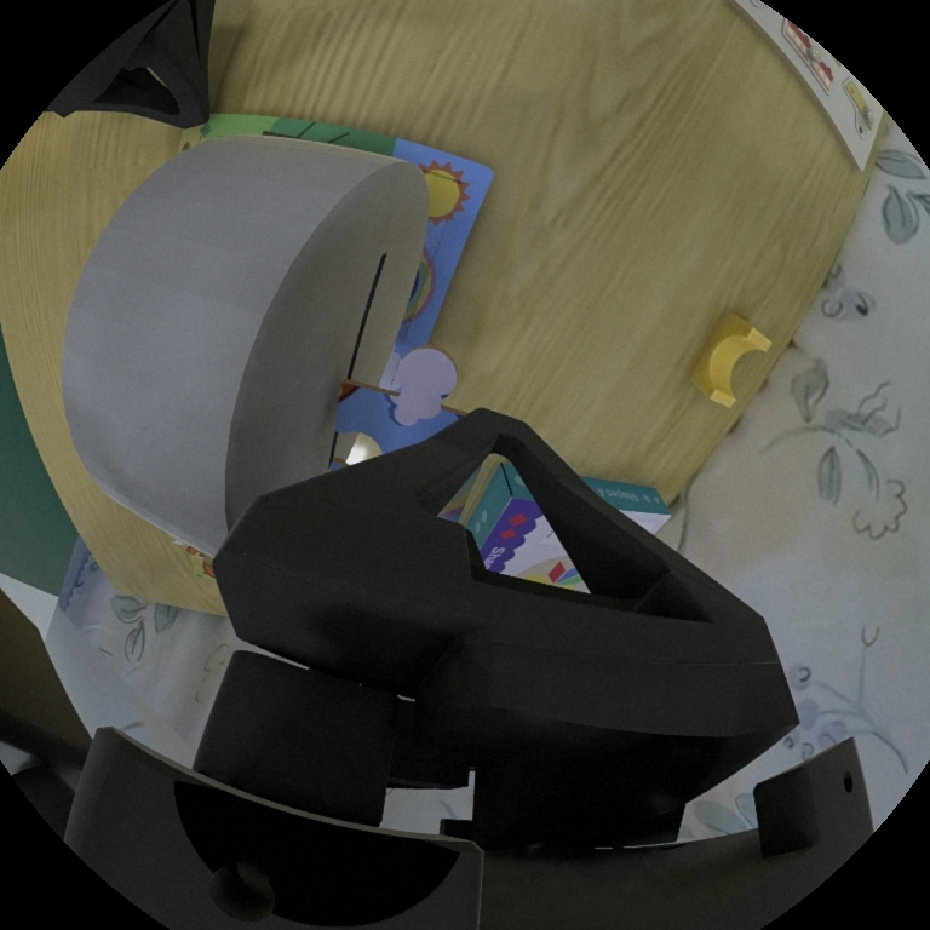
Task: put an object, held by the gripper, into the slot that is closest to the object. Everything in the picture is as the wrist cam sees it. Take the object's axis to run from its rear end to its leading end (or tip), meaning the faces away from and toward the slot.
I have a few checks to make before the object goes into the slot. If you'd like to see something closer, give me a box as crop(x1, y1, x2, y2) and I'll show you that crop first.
crop(130, 140, 700, 710)
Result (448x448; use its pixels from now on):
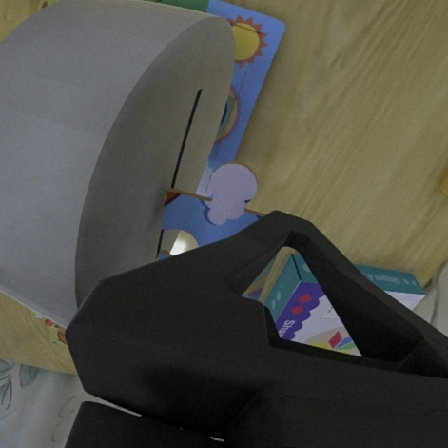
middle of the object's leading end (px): (160, 239)

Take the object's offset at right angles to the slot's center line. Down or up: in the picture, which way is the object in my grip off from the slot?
down

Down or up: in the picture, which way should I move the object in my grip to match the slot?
up
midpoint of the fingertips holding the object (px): (269, 266)

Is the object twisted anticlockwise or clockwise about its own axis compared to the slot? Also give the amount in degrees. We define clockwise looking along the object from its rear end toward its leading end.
0°
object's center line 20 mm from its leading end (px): (212, 253)
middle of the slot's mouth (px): (172, 185)
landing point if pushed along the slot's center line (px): (152, 235)

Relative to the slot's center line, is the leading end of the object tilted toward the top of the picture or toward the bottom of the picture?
down

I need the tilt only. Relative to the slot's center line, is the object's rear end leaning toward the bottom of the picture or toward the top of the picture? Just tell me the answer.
up
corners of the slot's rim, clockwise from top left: (198, 89), (202, 88), (159, 254), (155, 260)
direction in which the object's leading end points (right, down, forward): [-0.95, -0.27, -0.13]
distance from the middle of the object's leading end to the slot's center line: 20.2 mm
